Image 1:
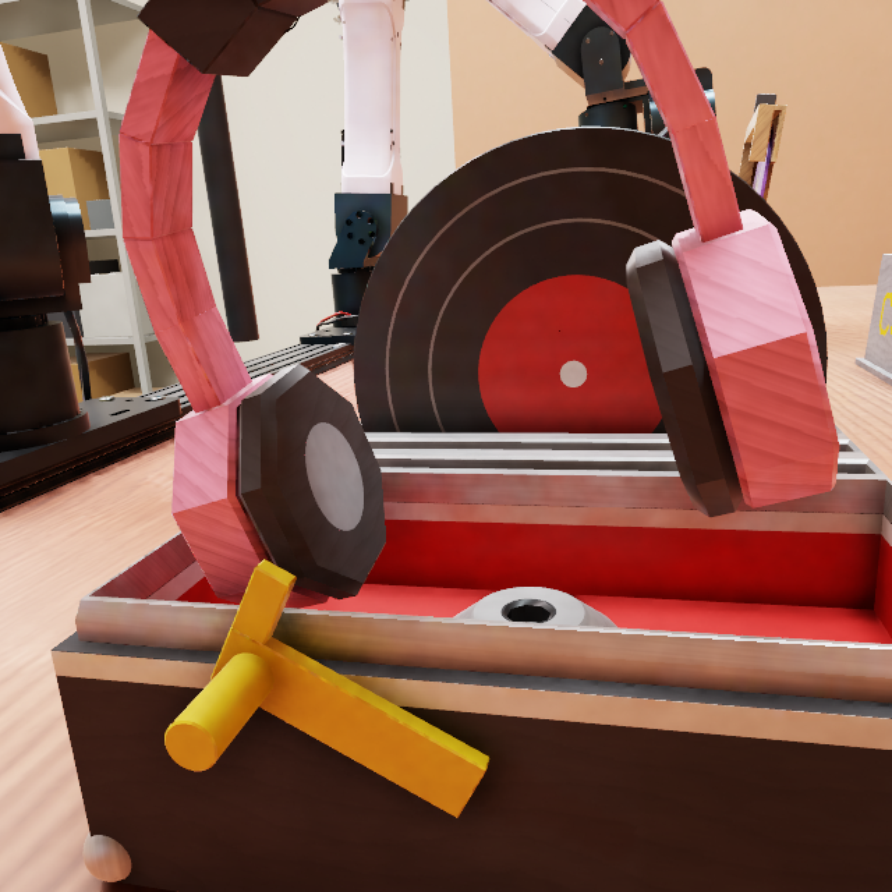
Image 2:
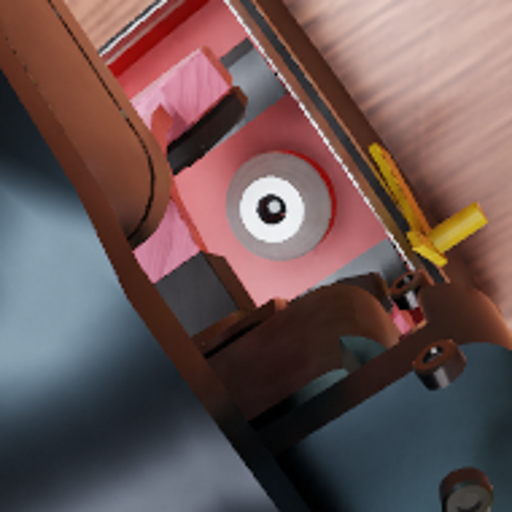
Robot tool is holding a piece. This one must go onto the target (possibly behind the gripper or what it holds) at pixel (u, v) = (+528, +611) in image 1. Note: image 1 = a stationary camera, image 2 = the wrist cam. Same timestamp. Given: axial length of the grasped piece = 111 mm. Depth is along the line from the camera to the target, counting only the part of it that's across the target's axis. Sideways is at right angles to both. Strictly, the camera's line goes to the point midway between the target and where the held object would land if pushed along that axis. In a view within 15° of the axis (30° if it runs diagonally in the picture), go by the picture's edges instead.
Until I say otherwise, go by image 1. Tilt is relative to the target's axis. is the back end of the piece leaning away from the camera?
no

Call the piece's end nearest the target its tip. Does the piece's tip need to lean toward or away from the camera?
It needs to lean toward the camera.

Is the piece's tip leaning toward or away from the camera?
It's leaning away from the camera.

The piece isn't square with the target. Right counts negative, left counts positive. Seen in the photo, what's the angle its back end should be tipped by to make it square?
-17°

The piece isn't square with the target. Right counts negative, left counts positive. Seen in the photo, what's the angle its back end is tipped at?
17°

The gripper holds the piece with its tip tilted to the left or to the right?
The tip is tilted to the right.
